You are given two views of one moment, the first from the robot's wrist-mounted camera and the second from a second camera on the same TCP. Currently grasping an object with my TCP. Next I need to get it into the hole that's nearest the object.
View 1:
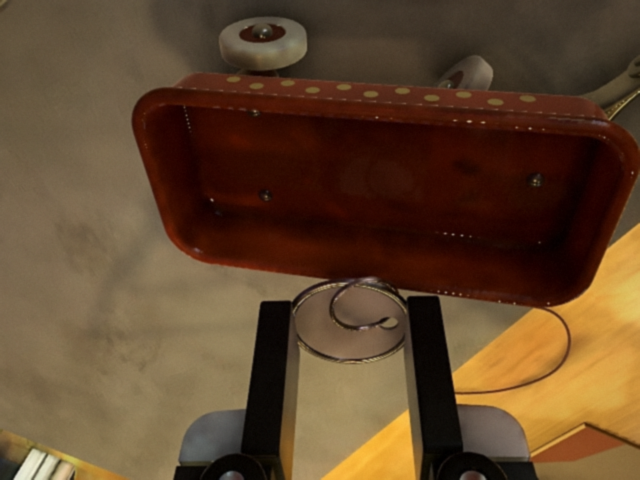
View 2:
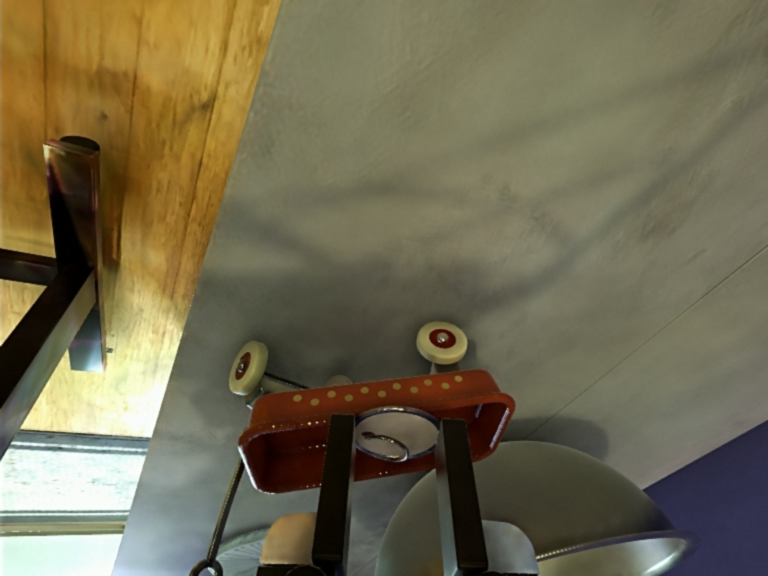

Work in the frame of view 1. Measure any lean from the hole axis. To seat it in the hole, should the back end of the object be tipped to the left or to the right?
left

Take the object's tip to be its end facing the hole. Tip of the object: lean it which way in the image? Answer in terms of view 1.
Right

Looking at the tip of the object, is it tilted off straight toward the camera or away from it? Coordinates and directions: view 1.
Away

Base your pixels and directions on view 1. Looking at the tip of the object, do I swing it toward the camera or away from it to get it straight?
Toward

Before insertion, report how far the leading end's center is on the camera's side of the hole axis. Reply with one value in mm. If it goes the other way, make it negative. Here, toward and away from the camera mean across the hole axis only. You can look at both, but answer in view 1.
-27.0

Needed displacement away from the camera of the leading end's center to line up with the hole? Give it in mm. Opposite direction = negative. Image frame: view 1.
-27.0

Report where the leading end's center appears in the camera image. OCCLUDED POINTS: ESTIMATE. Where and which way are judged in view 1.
[353, 316]

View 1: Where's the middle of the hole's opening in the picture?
[362, 209]

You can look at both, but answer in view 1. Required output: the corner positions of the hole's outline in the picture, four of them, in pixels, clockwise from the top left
[133, 102], [636, 140], [569, 306], [180, 255]

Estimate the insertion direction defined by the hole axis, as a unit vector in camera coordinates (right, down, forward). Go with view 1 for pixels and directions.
[0.22, -0.67, 0.71]

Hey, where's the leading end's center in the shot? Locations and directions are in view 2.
[393, 429]

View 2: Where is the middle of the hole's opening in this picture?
[383, 449]

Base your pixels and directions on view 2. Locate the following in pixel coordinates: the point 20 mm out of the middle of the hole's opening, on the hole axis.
[393, 505]

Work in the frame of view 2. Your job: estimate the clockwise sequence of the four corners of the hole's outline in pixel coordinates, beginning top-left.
[242, 436], [514, 400], [487, 458], [263, 493]

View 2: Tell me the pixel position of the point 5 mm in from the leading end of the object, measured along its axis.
[393, 444]

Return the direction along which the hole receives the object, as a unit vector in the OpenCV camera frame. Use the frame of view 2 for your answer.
[-0.17, -0.63, 0.75]

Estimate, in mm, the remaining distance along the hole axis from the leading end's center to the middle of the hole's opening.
7.7 mm

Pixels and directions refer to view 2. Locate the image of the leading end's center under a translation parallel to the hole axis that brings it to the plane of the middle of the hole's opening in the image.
[389, 408]

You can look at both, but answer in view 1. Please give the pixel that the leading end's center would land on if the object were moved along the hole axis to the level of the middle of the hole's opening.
[359, 293]

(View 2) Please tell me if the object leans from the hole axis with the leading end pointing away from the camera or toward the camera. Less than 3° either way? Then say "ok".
ok

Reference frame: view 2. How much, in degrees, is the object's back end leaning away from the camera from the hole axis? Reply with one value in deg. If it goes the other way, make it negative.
-1.2
